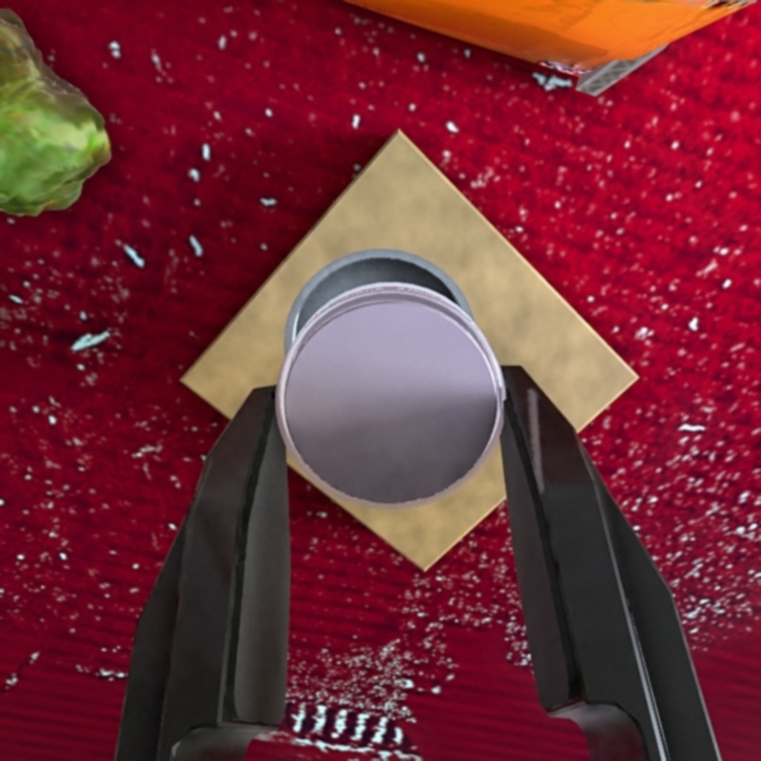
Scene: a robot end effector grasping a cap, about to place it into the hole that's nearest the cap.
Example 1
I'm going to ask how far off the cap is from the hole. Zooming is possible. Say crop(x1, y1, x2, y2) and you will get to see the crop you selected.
crop(230, 180, 590, 540)
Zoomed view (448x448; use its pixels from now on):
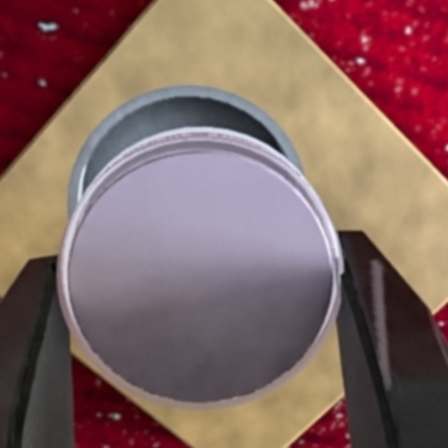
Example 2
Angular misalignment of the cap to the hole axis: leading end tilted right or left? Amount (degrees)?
3 deg right
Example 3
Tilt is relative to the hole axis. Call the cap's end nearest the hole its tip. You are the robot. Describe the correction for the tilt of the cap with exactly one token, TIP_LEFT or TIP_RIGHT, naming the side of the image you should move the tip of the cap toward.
TIP_LEFT
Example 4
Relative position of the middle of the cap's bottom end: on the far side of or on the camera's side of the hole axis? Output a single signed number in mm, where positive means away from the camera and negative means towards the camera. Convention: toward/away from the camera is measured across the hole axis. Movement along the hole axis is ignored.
-0.4
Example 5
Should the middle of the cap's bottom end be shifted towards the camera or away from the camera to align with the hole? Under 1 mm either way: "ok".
ok
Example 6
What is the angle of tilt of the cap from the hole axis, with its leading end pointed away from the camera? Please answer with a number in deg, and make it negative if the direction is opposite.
3
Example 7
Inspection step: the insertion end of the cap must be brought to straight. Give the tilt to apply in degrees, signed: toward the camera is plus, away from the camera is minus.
3°
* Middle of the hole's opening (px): (188,207)
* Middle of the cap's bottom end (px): (199,254)
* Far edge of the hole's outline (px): (204,307)
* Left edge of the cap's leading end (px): (74,273)
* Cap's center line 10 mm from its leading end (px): (199,275)
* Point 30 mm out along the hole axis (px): (196,261)
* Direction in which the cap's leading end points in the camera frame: [0.02, -0.28, 0.96]
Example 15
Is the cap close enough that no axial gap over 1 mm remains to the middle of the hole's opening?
No
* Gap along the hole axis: 28.4 mm
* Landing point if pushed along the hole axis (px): (191,205)
